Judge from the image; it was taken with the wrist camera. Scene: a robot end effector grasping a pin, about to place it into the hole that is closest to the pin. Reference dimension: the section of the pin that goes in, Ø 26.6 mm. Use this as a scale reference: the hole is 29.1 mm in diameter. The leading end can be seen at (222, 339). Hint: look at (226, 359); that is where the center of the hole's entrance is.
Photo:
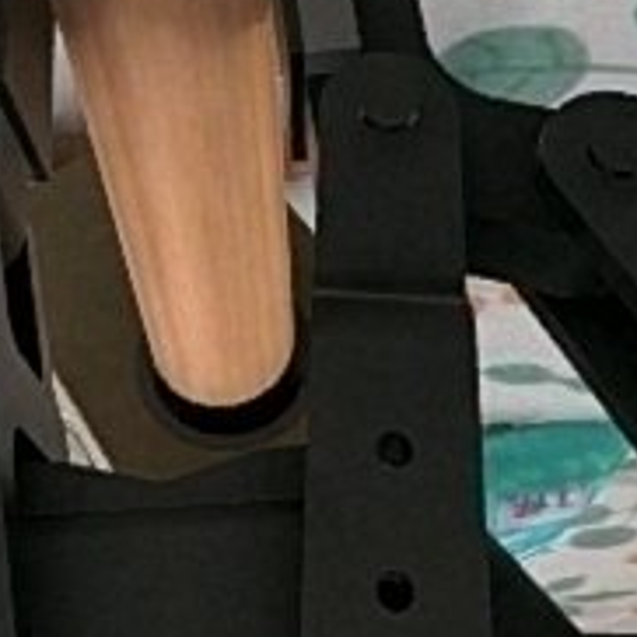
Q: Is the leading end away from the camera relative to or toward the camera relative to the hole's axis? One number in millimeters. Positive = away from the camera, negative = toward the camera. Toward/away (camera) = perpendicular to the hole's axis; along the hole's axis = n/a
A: +2.7

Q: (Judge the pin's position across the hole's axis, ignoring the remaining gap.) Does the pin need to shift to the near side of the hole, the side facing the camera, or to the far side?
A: near

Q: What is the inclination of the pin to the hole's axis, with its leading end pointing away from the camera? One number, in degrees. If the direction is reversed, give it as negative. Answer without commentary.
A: -2

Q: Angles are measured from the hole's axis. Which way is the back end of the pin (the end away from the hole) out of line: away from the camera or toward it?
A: Away from the camera
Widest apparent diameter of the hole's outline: 156 px
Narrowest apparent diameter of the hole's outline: 146 px
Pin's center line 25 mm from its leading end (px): (209, 270)
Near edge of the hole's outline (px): (240, 435)
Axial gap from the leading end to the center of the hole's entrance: 2.8 mm
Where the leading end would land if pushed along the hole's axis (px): (223, 346)
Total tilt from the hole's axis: 2 deg
